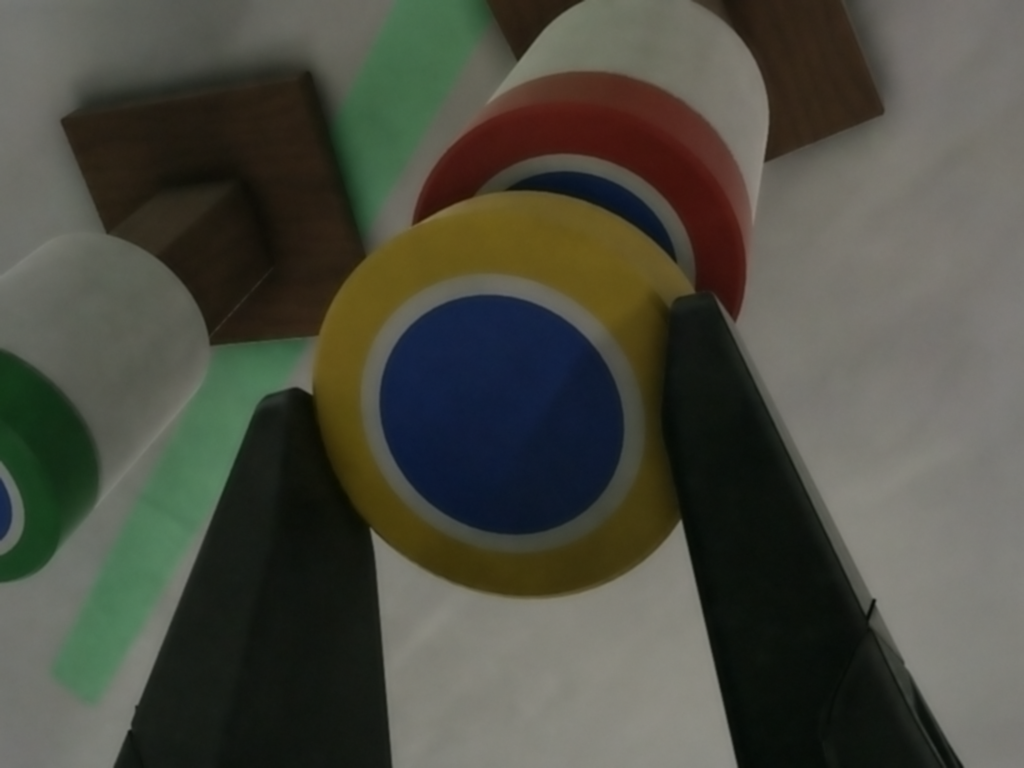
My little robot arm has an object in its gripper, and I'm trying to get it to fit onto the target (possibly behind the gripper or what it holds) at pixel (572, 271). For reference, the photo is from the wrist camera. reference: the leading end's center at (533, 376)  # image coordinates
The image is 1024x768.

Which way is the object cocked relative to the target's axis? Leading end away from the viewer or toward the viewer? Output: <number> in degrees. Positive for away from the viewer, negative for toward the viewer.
10

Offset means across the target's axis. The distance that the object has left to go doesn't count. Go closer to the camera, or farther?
Closer.

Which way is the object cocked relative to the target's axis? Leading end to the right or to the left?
Right

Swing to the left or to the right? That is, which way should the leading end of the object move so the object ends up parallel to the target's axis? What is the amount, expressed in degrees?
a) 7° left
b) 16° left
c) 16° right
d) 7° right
a
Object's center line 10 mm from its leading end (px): (507, 408)
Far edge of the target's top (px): (516, 401)
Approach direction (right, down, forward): [0.23, -0.51, 0.83]
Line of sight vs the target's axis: 28°
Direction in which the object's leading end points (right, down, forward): [0.28, -0.32, 0.91]
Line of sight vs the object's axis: 24°
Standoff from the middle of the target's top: 17.7 mm
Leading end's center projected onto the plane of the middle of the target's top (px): (565, 301)
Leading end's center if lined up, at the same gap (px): (540, 344)
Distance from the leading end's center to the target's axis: 4.2 mm
